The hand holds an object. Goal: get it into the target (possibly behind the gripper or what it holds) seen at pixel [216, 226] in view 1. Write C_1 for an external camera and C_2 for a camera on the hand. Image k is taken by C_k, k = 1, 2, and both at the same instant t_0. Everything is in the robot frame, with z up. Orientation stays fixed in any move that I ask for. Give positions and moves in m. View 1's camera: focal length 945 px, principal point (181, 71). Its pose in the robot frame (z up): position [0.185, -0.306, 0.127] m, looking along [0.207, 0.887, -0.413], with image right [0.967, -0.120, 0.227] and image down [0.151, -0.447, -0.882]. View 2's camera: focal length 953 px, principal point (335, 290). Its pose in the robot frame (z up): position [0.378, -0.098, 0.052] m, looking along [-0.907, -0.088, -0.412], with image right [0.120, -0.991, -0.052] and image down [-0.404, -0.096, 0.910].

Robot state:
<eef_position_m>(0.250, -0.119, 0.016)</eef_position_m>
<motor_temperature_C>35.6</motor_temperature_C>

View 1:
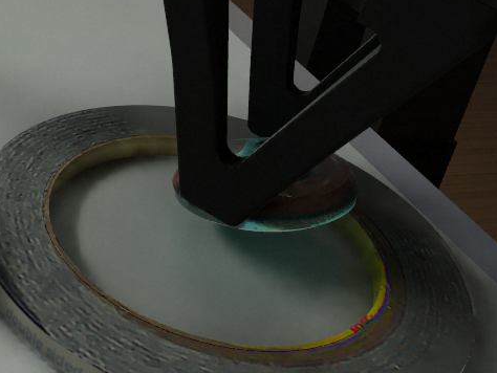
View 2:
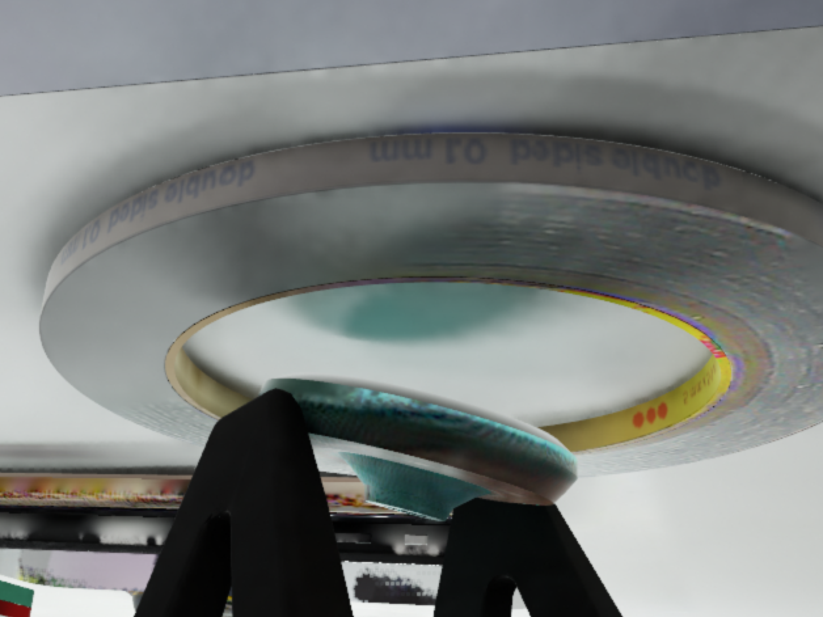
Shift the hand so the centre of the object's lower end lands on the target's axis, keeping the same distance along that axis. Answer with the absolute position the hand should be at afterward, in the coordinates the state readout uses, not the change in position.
(0.239, -0.124, 0.016)
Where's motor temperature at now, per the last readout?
35.6 C
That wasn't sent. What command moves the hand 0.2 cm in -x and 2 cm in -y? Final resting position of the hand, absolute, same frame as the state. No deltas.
(0.248, -0.139, 0.016)
